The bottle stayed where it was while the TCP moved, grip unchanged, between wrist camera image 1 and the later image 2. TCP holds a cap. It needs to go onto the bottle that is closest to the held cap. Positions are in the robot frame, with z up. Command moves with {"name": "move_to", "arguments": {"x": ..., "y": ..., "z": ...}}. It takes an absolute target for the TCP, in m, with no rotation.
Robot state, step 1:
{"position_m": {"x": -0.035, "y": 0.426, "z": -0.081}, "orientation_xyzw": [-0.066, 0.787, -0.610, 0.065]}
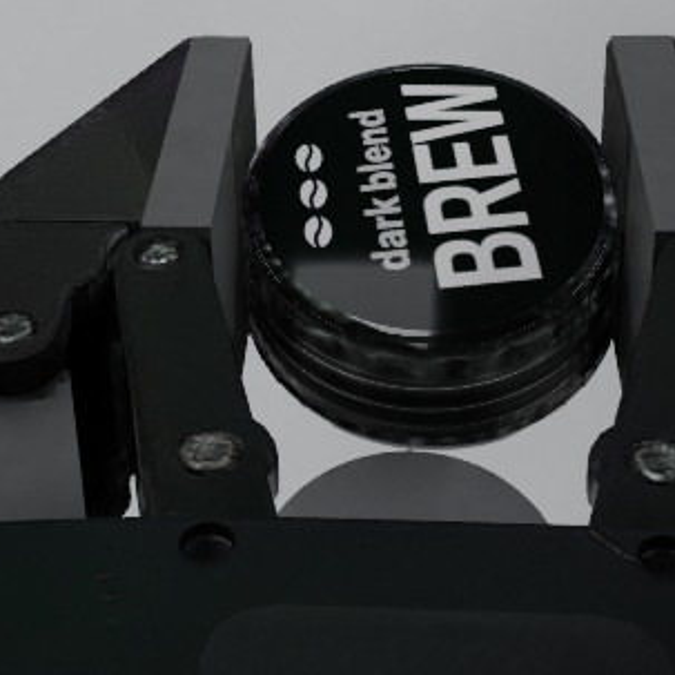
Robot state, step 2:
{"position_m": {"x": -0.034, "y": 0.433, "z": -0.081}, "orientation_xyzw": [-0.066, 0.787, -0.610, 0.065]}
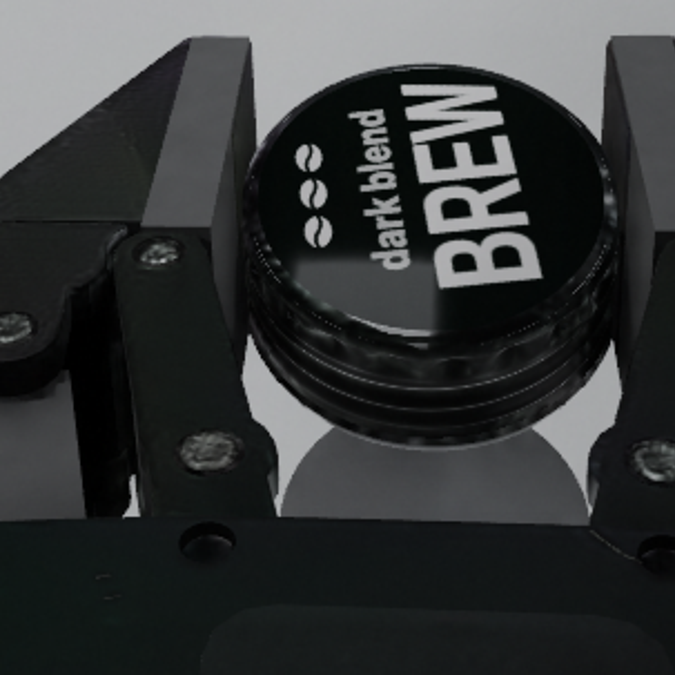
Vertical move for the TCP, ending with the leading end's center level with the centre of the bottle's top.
{"name": "move_to", "arguments": {"x": -0.034, "y": 0.433, "z": -0.104}}
